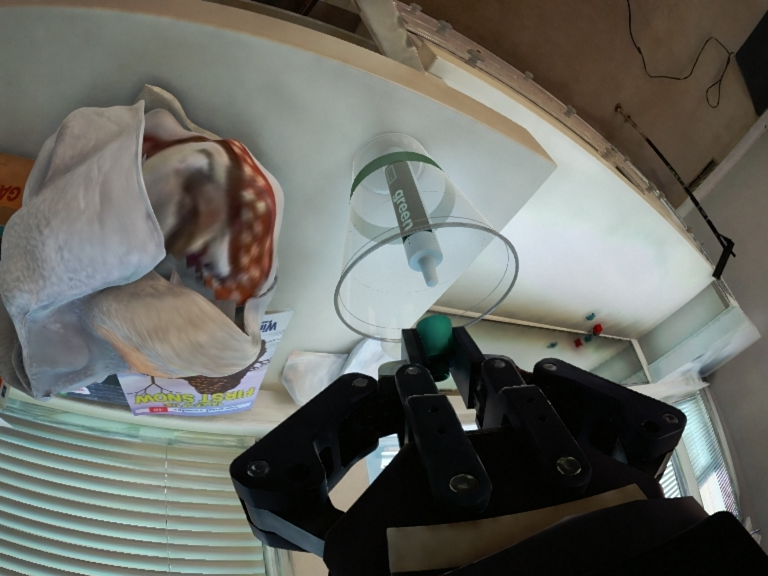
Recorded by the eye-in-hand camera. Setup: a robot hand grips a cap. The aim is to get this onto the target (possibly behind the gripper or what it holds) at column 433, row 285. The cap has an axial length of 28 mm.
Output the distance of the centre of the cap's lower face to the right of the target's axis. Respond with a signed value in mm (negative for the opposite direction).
-5.2
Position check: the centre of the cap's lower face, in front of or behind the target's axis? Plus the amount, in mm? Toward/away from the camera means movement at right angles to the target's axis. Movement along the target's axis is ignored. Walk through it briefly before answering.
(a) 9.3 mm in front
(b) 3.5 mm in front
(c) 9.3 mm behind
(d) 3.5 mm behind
Leading end at (433, 324), target at (433, 285)
Gap along the axis ≈ 14.7 mm
Pushed straight on, it lands at (426, 298)
Its miss has a component of 10.8 px away from the viewer
Scale that way ≈ 1.16 px/mm
Offset = 10.8 / 1.16 = 9.3 mm
Answer: c
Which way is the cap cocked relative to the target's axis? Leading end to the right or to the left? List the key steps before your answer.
Leading end at (433, 324)
20 mm back along its center line: (436, 362)
If it were straight, that would be at (443, 361)
The difference has a component of 6.6 px to the left
At about 2.26 px/mm, that's 6.6 / 2.26 = 2.9 mm
Its tail end leans asin(2.9 / 20) = 8° that way, so its leading end points to the right
Answer: Right
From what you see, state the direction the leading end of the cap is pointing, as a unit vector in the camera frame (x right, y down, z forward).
[-0.01, -0.80, 0.60]
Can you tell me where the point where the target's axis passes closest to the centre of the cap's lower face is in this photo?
(441, 311)
